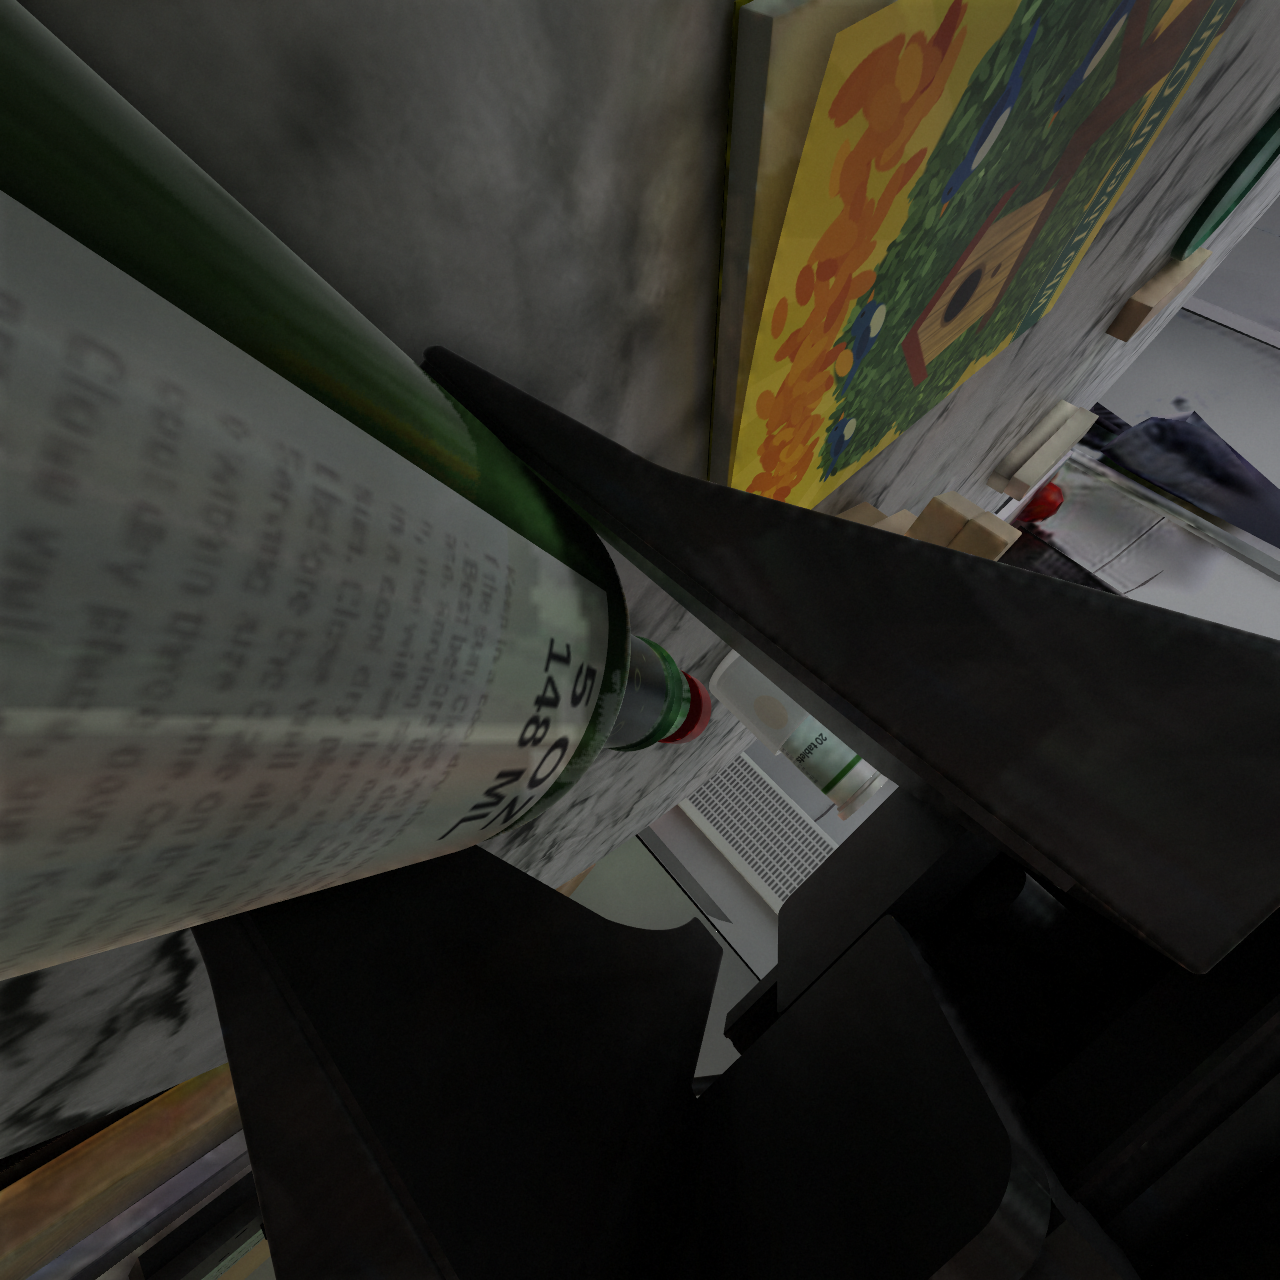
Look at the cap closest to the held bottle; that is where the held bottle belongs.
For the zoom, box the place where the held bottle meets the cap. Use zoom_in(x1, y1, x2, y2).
zoom_in(440, 480, 760, 800)
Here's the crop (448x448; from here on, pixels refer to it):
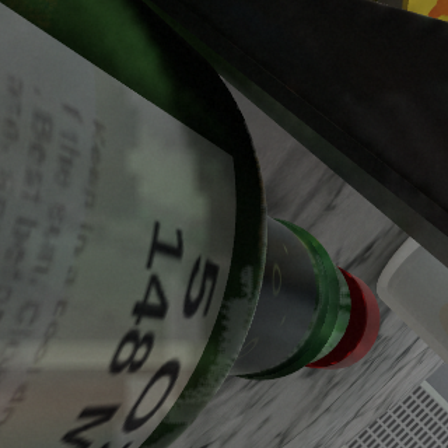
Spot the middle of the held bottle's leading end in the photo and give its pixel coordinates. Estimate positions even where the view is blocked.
(293,305)
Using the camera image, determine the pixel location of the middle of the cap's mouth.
(315,314)
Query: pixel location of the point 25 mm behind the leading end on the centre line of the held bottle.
(244,293)
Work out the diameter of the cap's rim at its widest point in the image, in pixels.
102 px
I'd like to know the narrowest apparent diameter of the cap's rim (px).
97 px
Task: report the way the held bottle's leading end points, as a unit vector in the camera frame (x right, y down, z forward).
[0.32, 0.17, 0.93]
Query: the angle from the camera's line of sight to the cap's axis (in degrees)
17°
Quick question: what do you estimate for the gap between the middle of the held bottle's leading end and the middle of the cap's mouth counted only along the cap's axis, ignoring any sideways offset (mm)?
27.1 mm
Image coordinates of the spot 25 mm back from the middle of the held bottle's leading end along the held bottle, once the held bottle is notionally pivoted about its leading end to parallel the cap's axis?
(243,289)
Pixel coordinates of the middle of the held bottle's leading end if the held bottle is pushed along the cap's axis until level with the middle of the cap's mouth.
(331,318)
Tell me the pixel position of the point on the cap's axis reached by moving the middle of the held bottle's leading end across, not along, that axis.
(274,301)
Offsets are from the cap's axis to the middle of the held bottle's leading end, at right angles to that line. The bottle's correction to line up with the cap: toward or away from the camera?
Away
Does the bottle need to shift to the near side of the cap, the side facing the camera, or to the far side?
far
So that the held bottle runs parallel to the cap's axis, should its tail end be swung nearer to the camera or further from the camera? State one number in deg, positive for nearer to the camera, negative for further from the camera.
-1
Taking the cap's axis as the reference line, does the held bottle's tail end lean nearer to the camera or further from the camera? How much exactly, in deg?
nearer, 1°
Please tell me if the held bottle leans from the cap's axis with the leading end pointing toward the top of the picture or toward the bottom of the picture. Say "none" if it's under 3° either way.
none
